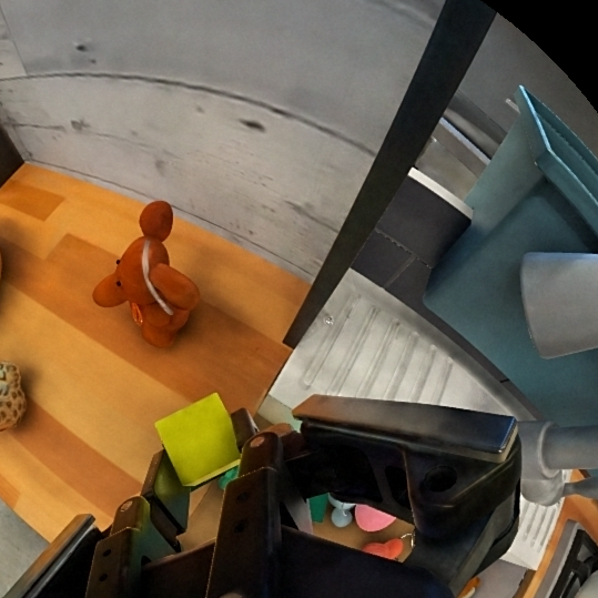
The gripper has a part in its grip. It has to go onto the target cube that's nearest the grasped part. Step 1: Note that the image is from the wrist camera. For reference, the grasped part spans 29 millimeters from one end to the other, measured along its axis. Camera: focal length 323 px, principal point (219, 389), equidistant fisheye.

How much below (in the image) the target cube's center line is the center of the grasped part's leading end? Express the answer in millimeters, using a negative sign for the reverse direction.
-4.2
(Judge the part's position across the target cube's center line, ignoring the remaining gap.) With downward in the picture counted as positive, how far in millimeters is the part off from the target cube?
-4.2 mm
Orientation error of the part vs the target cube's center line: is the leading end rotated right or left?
Right
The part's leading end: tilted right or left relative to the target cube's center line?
Right
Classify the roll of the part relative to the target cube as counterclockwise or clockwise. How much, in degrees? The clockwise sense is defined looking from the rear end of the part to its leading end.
Clockwise, 4°
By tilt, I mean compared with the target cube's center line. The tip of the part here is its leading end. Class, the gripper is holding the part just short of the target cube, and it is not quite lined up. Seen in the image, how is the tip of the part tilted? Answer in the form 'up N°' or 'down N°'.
down 7°
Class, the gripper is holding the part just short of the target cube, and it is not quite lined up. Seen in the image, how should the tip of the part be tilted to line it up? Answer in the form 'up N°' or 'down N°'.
up 7°
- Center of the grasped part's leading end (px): (207, 447)
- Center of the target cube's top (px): (199, 455)
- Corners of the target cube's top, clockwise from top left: (160, 444), (209, 416), (238, 465), (189, 493)
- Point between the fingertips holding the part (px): (207, 445)
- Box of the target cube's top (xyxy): [160, 416, 238, 493]
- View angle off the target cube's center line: 5°
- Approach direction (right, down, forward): [0.01, 0.17, 0.98]
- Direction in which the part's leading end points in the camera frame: [0.08, 0.29, 0.95]
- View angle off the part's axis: 9°
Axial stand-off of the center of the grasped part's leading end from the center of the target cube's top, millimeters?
Unclear from nearly end-on: roughly 2 to 20 mm. A look from the side would settle it.
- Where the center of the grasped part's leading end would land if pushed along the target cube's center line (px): (208, 446)
